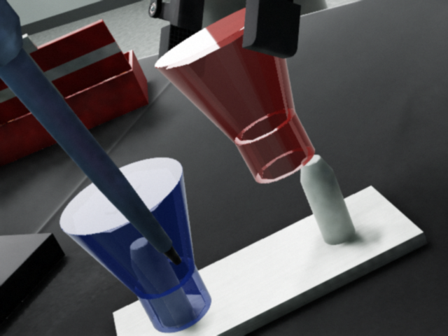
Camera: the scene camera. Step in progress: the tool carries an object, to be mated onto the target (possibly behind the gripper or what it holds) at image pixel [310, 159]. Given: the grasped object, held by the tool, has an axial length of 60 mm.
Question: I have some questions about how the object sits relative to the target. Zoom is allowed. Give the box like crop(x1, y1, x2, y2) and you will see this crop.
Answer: crop(220, 50, 360, 190)
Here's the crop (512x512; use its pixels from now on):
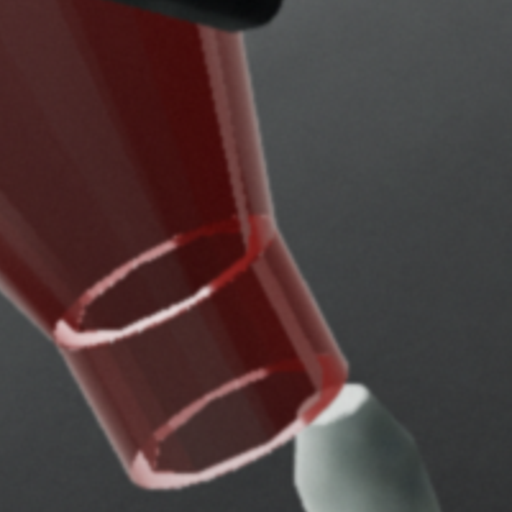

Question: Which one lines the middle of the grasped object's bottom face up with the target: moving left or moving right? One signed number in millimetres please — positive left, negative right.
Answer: -10.2

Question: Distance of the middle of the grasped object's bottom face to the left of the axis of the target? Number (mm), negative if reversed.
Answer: 10.2

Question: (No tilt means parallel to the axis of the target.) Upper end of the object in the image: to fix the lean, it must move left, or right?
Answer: right

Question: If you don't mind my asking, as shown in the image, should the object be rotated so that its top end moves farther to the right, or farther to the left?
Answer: Its top end should move 6° farther to the right.

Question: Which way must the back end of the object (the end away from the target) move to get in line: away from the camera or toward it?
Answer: Toward it

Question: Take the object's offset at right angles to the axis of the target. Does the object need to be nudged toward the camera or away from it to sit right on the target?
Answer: Away from it

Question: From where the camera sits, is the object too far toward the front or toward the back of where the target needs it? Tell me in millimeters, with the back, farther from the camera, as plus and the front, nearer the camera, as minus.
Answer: -1.3 mm

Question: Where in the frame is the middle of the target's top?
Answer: (331, 402)

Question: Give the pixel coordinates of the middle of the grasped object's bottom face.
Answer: (238, 422)

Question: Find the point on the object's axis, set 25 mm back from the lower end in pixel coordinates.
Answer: (134, 227)

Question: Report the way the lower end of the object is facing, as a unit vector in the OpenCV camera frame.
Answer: [0.47, 0.83, 0.30]

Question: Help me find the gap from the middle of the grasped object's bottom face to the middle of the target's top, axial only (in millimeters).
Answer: 2.5 mm

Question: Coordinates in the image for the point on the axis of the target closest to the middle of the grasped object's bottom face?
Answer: (324, 383)

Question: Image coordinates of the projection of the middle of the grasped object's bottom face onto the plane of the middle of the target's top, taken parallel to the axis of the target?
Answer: (246, 441)
